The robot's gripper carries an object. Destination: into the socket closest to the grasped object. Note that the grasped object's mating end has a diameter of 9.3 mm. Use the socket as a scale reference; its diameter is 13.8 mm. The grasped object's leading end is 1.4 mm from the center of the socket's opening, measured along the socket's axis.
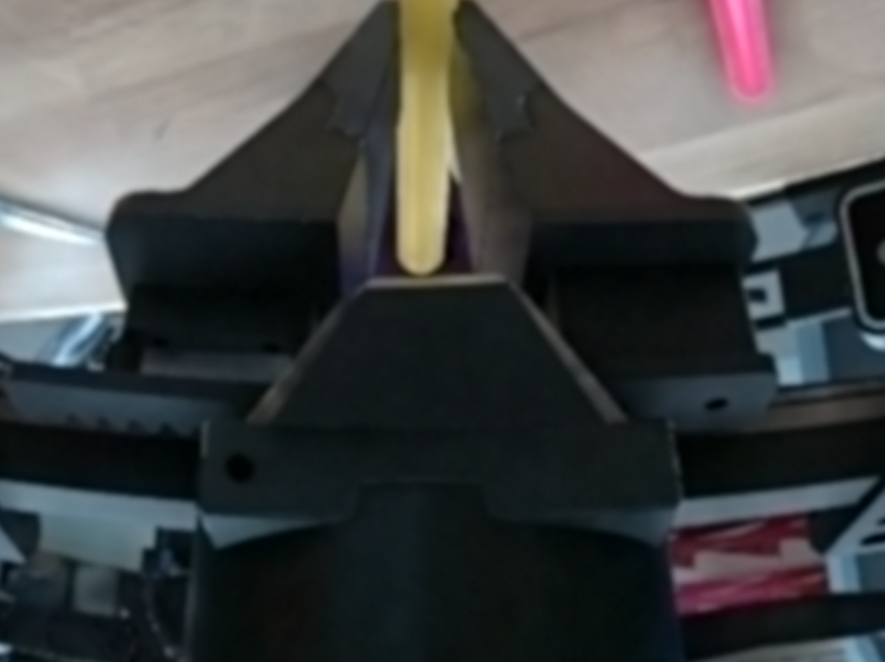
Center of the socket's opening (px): (433, 236)
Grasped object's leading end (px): (420, 258)
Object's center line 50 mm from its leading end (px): (425, 96)
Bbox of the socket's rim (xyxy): [401, 208, 464, 265]
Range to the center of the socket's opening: 24.3 cm
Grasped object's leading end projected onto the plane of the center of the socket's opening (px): (420, 261)
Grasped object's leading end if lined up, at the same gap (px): (433, 234)
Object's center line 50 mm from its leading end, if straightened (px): (431, 154)

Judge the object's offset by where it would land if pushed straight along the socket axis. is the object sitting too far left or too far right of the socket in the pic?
too far left

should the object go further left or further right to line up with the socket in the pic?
further right

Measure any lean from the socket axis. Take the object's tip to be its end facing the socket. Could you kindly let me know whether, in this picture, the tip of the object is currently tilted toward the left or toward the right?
The tip is tilted toward the right.

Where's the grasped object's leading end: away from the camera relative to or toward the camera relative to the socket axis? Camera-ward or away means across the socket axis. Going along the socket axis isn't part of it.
Toward

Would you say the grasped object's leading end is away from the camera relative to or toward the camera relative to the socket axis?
Toward

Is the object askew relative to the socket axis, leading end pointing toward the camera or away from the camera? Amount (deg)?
Toward, 15°

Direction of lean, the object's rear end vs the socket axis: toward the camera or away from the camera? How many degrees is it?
Away, 15°
